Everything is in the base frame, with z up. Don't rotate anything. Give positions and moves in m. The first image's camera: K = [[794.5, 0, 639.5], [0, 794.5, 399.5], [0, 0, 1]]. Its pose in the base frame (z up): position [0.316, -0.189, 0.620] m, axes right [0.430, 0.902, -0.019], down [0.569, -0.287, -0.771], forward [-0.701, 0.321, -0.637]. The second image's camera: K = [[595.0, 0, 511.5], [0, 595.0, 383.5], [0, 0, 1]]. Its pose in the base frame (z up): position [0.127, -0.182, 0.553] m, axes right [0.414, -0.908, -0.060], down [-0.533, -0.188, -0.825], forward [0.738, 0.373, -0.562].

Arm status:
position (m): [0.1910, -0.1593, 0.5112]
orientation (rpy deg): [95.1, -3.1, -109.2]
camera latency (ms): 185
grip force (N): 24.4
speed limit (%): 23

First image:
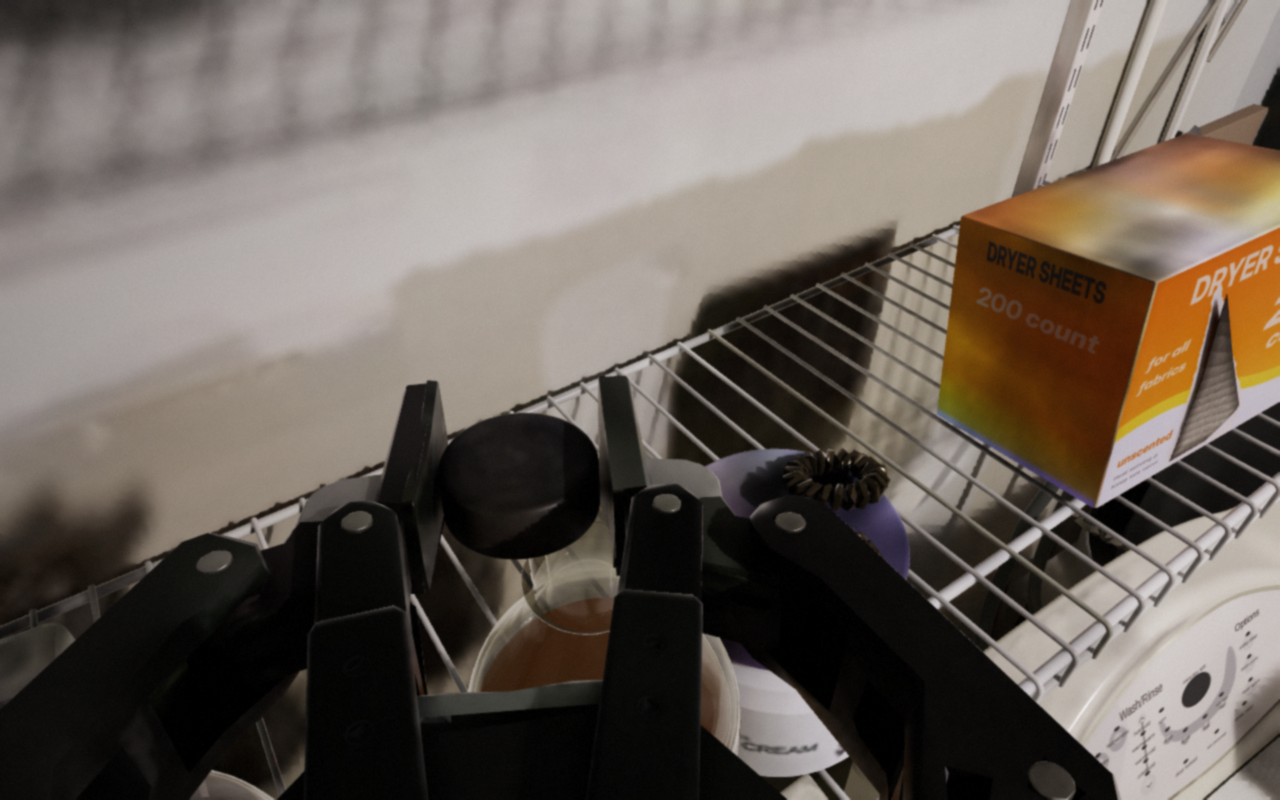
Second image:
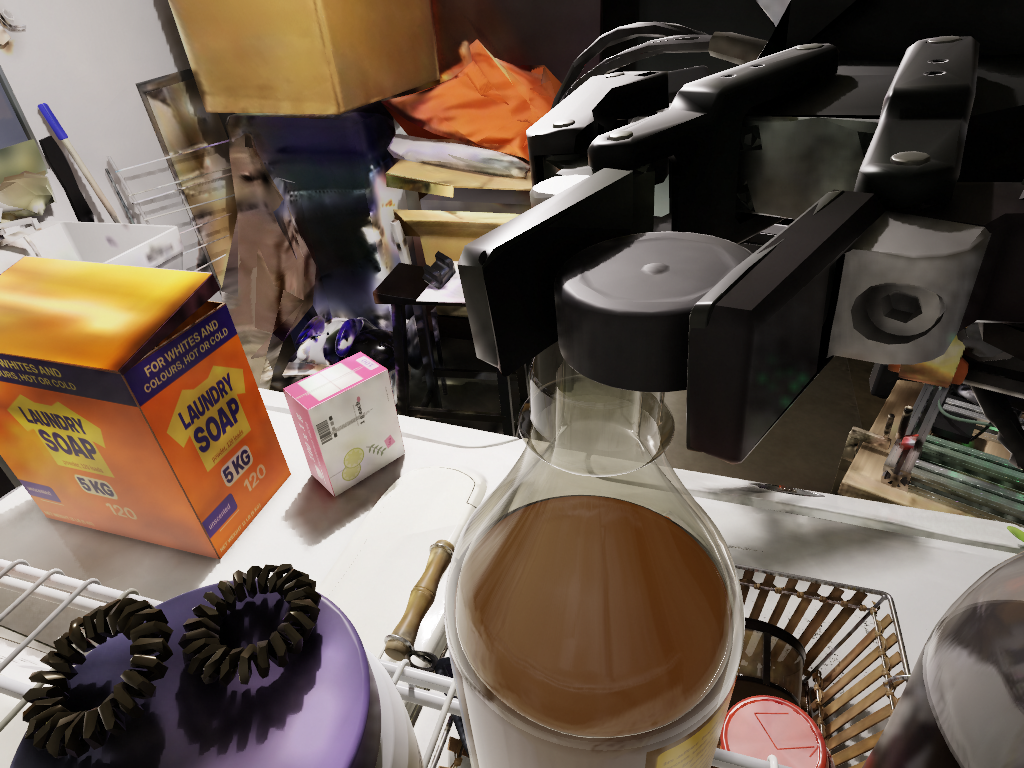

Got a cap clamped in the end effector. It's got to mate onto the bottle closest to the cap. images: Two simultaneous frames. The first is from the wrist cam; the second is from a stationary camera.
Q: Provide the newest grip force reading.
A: 24.4 N

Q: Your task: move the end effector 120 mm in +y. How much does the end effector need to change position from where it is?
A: [0.0000, 0.1200, 0.0000]
